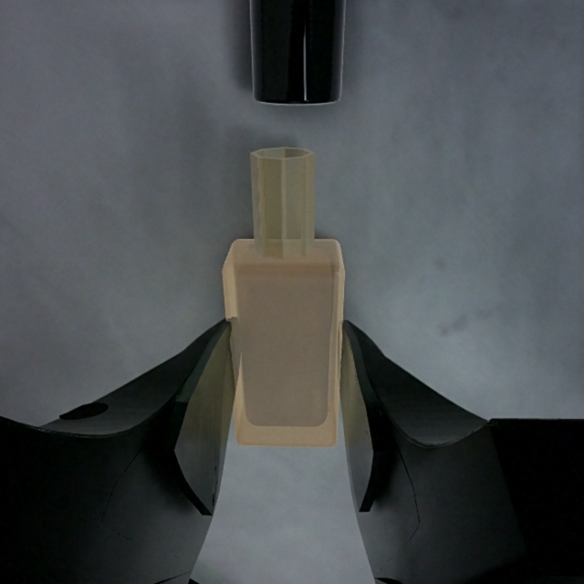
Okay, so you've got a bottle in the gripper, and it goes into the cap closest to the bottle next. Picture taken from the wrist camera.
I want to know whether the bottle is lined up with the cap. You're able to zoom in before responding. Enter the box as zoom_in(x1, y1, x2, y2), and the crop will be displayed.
zoom_in(150, 70, 460, 380)
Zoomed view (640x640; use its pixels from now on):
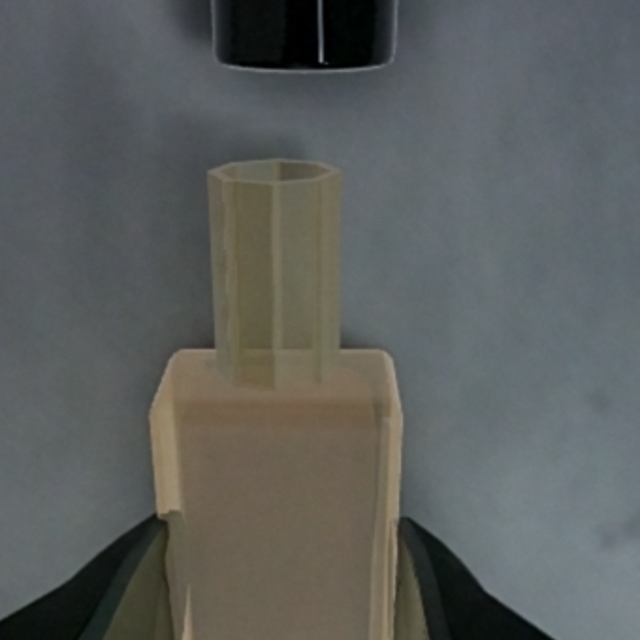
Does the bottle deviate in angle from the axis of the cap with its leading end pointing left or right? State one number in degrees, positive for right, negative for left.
-1
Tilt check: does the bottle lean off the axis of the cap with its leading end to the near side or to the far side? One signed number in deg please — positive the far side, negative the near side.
1
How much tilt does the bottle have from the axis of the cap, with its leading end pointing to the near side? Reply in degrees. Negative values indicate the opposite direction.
-1
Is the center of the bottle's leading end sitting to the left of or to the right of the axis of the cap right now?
left
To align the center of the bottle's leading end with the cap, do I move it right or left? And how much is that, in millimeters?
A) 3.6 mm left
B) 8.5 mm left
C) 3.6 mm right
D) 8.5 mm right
C
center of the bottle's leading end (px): [274, 170]
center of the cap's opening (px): [304, 63]
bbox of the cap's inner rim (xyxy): [228, 56, 380, 71]
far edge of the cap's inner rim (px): [303, 56]
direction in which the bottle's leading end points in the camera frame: [-0.01, -0.89, -0.45]
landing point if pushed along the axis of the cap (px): [273, 63]
